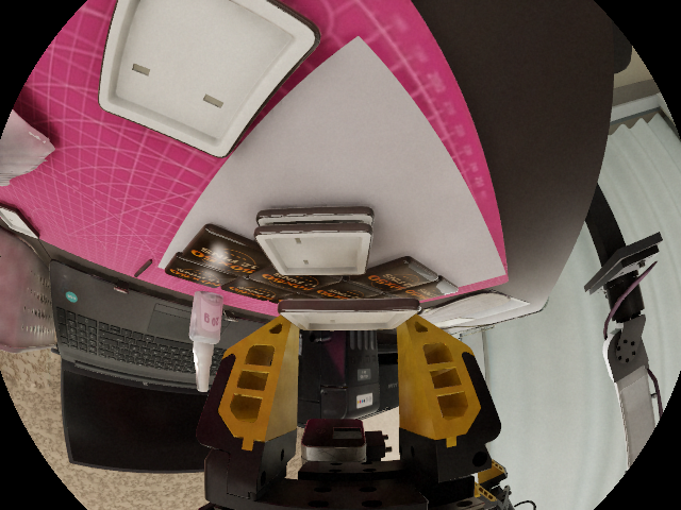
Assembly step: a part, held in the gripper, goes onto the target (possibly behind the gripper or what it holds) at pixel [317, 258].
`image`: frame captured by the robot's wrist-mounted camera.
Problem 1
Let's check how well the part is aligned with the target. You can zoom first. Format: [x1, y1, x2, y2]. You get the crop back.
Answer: [170, 120, 490, 440]
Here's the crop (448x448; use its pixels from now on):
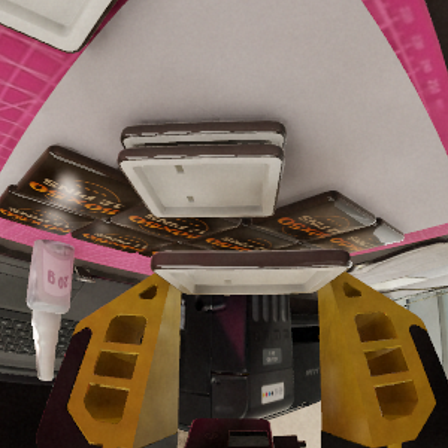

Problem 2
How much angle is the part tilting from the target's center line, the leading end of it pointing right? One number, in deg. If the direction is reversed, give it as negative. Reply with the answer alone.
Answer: 0

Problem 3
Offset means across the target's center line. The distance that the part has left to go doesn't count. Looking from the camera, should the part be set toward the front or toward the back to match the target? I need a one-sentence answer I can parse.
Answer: It should be set toward the back.

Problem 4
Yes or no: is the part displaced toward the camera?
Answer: Yes

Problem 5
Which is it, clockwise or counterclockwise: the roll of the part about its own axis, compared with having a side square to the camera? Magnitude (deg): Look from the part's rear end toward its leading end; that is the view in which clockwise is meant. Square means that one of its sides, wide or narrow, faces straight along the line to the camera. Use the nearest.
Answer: clockwise, 1°

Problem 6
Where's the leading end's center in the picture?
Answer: (250, 265)

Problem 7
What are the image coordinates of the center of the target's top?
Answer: (206, 193)

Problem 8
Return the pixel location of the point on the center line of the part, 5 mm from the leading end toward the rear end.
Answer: (250, 280)

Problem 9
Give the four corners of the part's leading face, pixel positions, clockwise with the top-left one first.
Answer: (156, 245), (345, 242), (312, 276), (187, 277)

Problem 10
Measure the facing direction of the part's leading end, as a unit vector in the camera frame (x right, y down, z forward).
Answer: [0.00, -0.91, 0.41]

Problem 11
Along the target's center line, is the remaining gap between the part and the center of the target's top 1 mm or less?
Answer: no

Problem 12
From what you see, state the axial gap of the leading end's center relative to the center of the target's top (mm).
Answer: 26.0 mm

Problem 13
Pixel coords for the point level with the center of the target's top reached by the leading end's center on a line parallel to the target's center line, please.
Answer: (248, 188)

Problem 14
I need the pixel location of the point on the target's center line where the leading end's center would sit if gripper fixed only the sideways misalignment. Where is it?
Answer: (204, 267)
